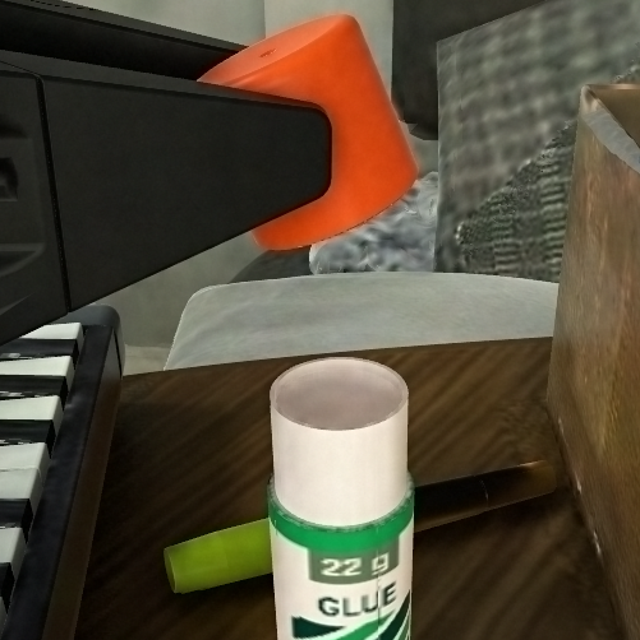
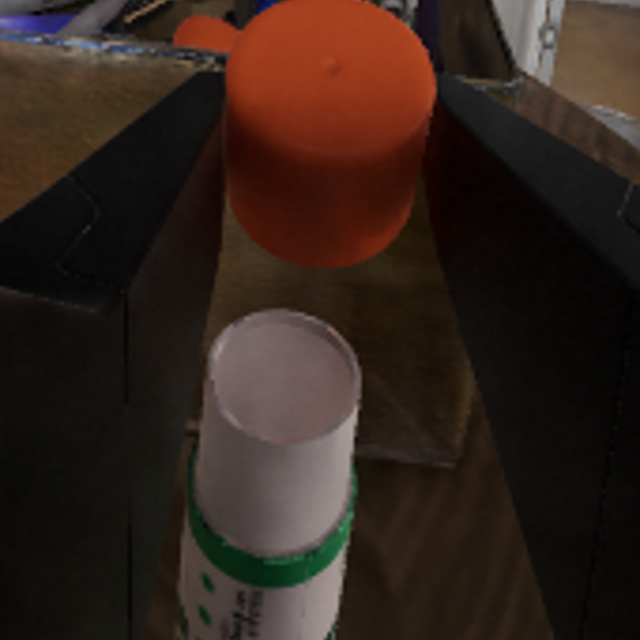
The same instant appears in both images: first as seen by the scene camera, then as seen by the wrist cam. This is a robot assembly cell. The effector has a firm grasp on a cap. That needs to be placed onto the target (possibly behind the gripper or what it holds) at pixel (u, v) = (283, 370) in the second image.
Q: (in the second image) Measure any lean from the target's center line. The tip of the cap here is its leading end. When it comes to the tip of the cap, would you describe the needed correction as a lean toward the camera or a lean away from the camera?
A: Toward
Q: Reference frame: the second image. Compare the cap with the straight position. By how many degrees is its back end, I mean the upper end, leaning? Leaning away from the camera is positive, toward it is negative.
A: -22°
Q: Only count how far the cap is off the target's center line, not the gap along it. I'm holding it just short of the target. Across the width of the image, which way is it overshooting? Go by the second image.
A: To the right.
